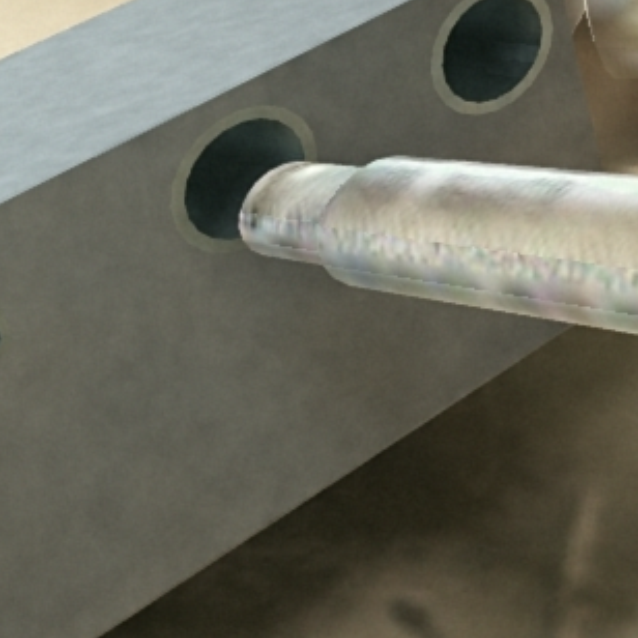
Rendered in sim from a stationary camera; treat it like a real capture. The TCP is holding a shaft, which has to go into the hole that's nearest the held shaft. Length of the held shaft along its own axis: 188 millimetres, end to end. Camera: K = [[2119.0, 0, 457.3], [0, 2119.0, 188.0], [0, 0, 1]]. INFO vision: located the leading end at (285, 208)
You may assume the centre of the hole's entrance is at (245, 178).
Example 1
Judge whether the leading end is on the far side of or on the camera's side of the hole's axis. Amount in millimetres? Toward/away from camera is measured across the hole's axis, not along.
6.4 mm to the camera's side
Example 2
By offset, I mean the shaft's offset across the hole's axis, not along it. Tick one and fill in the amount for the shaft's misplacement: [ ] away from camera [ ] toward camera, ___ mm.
Toward camera, 6.4 mm
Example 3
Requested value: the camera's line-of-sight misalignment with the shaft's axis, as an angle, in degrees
36
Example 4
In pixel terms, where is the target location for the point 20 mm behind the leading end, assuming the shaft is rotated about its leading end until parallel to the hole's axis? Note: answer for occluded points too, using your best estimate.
(408, 235)
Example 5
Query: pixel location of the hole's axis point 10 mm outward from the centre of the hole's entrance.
(299, 189)
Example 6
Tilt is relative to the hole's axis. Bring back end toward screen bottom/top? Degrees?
Toward screen bottom, 3°
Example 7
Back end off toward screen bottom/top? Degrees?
Toward screen top, 3°
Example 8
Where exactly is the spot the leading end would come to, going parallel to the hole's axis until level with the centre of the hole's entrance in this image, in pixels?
(195, 188)
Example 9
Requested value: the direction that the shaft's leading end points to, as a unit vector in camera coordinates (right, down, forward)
[-0.65, -0.06, 0.76]
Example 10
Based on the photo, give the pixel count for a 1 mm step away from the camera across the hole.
7.1
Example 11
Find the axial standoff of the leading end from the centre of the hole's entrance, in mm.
16.6
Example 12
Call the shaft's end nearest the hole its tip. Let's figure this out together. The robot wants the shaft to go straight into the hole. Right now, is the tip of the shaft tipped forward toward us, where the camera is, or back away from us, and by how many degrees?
Back away from us, 2 degrees.
